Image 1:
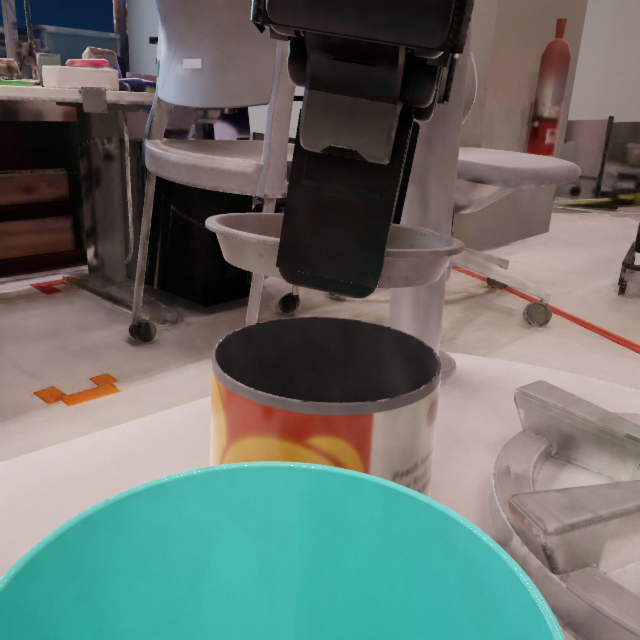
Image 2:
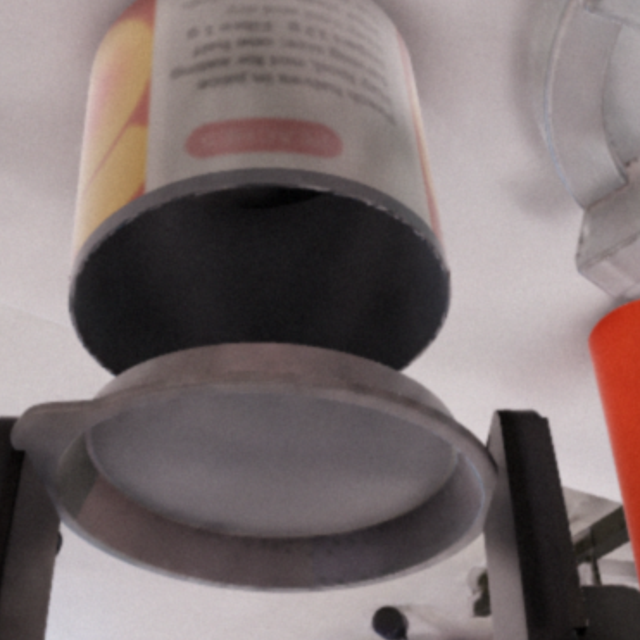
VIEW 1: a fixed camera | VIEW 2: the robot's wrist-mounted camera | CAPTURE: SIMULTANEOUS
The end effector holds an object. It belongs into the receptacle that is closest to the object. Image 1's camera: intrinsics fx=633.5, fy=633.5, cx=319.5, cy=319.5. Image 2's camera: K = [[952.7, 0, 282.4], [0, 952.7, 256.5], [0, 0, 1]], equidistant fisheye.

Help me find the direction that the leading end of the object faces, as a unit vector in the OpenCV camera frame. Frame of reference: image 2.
[0.04, -0.75, 0.66]
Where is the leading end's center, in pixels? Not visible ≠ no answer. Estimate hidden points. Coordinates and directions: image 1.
(331, 264)
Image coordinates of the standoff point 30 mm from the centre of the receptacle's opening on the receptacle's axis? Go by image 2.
(268, 483)
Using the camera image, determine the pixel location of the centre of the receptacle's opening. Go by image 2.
(261, 316)
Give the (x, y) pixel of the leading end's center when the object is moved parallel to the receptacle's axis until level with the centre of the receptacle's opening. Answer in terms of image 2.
(264, 316)
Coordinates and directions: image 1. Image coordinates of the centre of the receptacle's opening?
(326, 353)
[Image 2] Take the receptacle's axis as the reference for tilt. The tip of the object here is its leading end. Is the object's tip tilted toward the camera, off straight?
No.
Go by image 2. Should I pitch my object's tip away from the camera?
No.
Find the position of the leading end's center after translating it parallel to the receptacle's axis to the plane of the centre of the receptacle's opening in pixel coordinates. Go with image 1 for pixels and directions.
(327, 354)
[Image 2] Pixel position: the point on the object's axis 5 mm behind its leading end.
(269, 483)
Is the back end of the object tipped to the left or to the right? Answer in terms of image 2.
left
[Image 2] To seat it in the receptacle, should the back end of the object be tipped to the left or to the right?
right
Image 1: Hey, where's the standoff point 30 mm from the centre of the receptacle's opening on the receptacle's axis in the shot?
(332, 246)
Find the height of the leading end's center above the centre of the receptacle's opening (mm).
25.2
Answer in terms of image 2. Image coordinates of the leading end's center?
(270, 453)
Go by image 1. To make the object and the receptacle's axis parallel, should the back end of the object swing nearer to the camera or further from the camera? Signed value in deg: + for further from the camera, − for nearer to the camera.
-4
